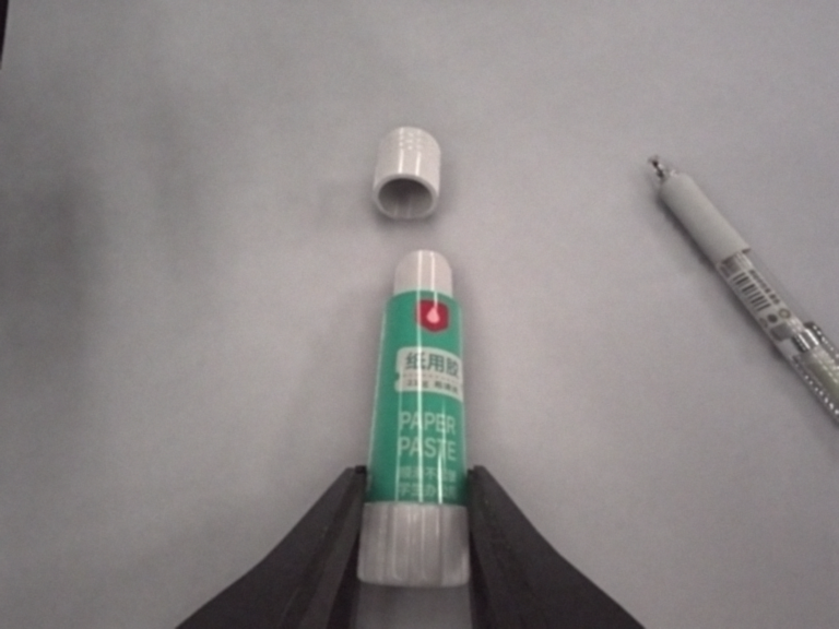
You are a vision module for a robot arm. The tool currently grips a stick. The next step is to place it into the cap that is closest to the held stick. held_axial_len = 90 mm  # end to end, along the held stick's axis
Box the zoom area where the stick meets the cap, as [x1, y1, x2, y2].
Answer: [240, 130, 610, 500]
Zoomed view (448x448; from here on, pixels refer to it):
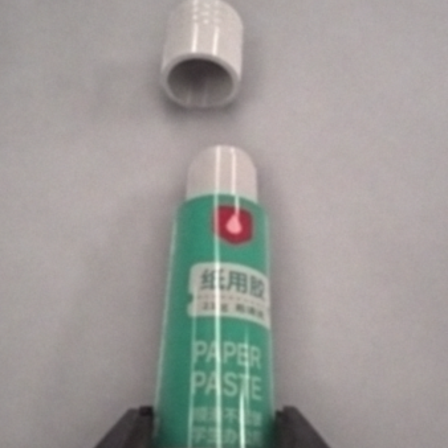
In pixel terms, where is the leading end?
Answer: (222, 165)
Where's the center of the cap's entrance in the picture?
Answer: (200, 84)
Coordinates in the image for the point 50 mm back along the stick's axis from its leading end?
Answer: (216, 332)
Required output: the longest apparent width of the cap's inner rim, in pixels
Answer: 66 px
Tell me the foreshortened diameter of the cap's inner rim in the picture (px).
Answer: 47 px
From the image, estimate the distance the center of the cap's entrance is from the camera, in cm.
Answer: 14.5 cm
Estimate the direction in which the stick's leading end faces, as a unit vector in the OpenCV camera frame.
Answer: [0.03, -0.85, 0.53]
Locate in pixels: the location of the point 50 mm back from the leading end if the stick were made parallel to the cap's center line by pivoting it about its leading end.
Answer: (212, 338)
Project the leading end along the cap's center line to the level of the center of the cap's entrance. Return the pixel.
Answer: (227, 90)
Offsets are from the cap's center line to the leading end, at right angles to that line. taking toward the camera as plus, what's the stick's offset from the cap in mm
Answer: -1.7 mm
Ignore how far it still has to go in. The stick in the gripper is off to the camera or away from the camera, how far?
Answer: Away from the camera, 1.7 mm.
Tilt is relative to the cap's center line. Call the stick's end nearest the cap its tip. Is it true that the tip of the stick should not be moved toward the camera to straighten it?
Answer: No
